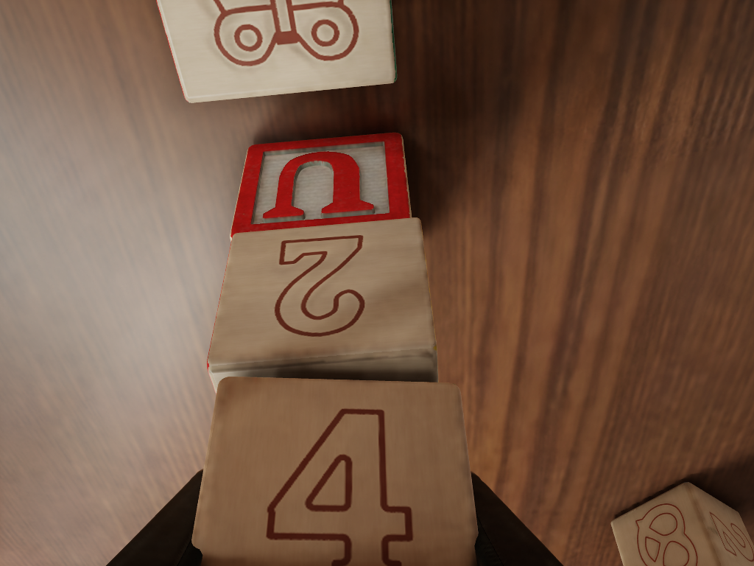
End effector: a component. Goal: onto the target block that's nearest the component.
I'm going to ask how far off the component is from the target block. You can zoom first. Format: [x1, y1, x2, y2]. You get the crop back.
[140, 146, 560, 566]
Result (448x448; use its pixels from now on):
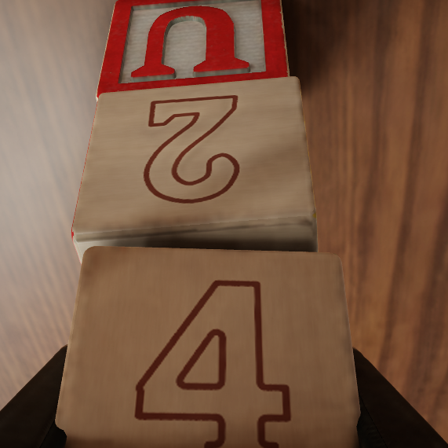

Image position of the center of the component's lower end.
[210, 317]

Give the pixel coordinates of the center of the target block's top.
[207, 301]

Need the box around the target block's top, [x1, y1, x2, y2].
[66, 215, 324, 371]

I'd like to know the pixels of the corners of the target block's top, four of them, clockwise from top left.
[66, 235], [318, 215], [324, 355], [116, 371]

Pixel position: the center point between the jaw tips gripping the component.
[208, 387]

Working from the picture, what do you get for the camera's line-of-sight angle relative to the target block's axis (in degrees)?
53

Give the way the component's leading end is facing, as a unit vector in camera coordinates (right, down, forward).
[-0.02, -0.71, 0.70]

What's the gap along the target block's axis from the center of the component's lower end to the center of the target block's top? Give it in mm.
3.7 mm

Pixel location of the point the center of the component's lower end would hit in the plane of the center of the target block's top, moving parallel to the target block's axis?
[210, 293]

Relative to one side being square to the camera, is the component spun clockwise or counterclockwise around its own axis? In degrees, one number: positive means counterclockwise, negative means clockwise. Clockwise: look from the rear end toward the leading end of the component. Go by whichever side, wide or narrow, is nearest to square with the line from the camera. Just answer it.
-1

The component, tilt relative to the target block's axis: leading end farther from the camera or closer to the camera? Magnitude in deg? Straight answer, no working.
4° closer

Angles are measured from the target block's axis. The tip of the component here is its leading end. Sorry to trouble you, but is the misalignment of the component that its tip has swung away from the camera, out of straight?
No

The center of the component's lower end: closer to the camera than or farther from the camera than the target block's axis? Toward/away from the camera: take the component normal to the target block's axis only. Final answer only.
Closer

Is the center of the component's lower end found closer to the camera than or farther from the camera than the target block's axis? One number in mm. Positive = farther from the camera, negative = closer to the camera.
-1.5

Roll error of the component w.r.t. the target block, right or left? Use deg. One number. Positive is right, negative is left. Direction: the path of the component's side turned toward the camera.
9

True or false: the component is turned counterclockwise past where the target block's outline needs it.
False

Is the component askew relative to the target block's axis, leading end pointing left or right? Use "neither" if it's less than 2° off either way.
neither

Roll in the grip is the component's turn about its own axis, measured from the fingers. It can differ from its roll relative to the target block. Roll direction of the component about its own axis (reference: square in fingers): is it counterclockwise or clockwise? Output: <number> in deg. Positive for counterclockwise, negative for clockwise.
0
